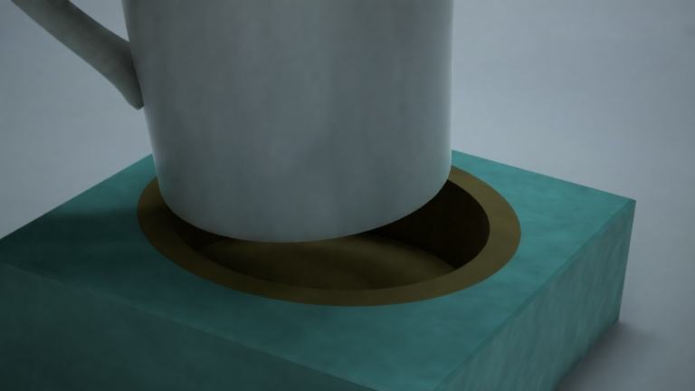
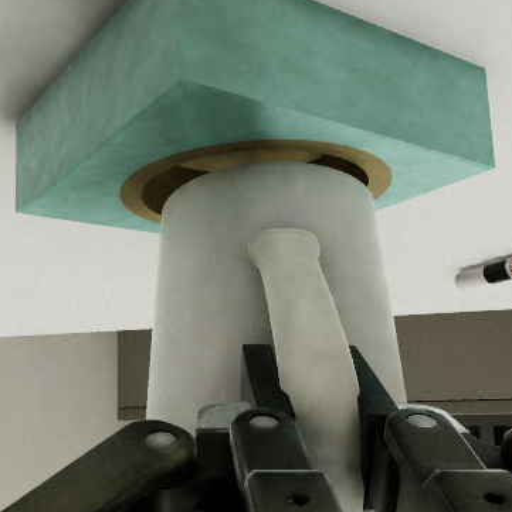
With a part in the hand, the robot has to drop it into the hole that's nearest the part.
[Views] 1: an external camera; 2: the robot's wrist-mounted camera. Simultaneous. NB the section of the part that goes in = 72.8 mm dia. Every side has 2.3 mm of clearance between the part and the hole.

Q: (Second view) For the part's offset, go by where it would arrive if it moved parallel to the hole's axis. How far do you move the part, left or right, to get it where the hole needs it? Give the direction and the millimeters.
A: 4 mm left
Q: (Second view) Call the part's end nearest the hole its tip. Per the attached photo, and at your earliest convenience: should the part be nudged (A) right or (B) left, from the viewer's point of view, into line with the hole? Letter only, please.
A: B
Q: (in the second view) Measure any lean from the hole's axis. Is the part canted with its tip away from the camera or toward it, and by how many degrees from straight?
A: Tip away from the camera, 8°
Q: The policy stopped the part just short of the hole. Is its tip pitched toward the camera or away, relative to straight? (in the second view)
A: Its tip is pitched away from the camera.
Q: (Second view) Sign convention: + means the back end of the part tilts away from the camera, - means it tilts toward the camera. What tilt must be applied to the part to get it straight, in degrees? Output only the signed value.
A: +8
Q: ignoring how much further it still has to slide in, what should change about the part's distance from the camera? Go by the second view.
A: make it farther
